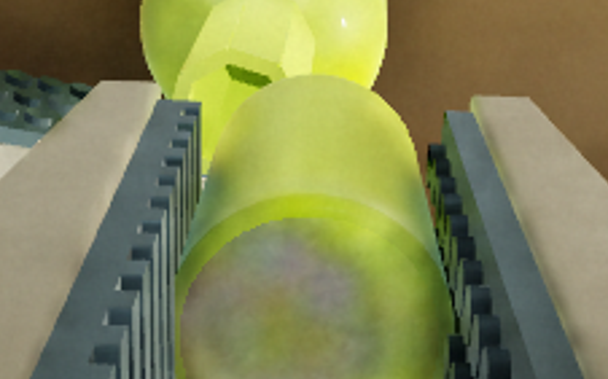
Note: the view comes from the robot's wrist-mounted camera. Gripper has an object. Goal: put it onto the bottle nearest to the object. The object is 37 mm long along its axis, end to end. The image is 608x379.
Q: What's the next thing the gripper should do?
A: Move the object 8 mm left. Then guide it straight on.
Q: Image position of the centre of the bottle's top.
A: (235, 117)
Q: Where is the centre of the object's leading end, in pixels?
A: (315, 173)
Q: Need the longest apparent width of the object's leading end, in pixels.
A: 204
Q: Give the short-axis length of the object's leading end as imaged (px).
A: 197
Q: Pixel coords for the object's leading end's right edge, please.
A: (417, 172)
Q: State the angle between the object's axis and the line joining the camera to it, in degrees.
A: 15.4
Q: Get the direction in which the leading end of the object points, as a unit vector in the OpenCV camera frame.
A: [-0.02, -0.42, 0.91]
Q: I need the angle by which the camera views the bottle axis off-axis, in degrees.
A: 14.7
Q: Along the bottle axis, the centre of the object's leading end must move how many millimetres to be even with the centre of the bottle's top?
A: Unclear from nearly end-on: probably 9 to 24 mm. A side view would help.
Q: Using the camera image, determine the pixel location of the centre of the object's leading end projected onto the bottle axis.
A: (220, 167)
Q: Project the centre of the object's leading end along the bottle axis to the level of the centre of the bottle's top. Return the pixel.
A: (319, 122)
